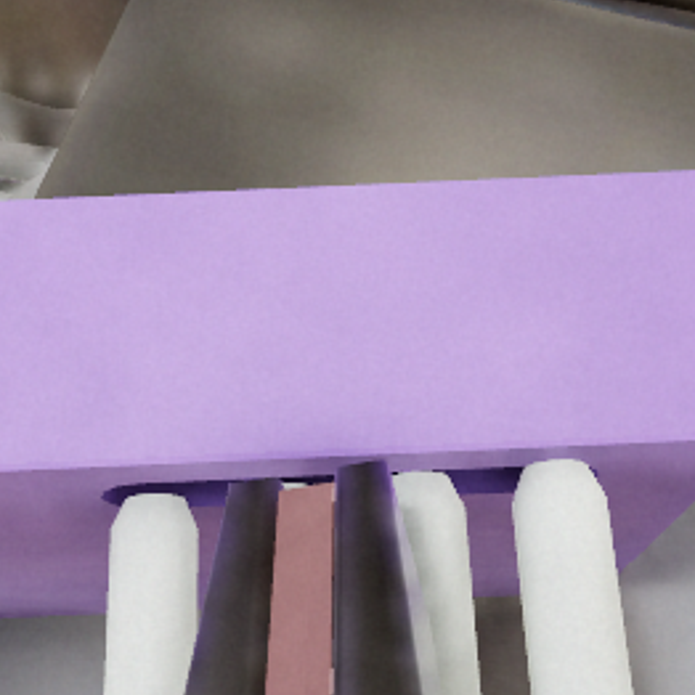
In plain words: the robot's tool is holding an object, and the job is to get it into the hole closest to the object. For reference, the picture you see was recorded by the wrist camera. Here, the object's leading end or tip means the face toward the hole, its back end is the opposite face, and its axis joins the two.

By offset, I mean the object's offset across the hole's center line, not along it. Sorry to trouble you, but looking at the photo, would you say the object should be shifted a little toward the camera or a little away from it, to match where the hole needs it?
away
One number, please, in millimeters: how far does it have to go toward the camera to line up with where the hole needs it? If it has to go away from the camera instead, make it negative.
-4 mm
